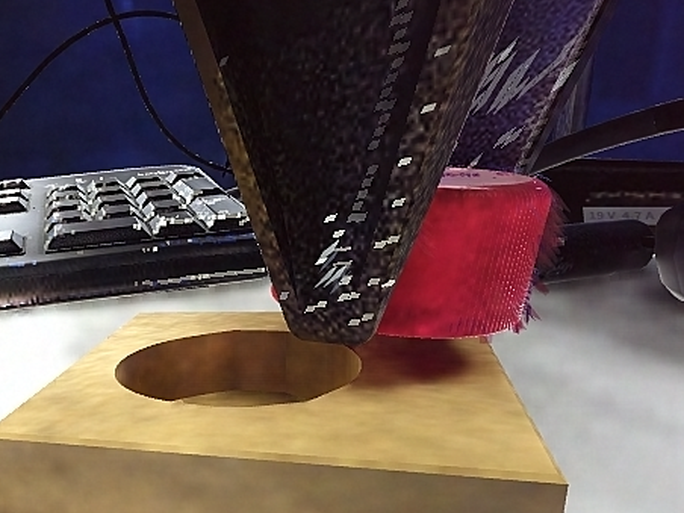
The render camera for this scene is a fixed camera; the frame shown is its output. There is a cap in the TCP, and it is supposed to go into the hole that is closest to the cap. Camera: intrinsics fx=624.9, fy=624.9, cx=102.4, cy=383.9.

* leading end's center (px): (395, 308)
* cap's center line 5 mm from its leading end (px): (402, 273)
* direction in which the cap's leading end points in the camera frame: [0.00, 0.91, 0.41]
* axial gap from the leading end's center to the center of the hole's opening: 6.6 mm
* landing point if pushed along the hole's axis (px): (392, 353)
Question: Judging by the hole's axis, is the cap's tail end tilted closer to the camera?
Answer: yes
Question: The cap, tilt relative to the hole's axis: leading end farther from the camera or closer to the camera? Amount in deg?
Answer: 3° farther
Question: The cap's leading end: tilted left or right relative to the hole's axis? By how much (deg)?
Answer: 7° left
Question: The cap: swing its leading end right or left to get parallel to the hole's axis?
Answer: right
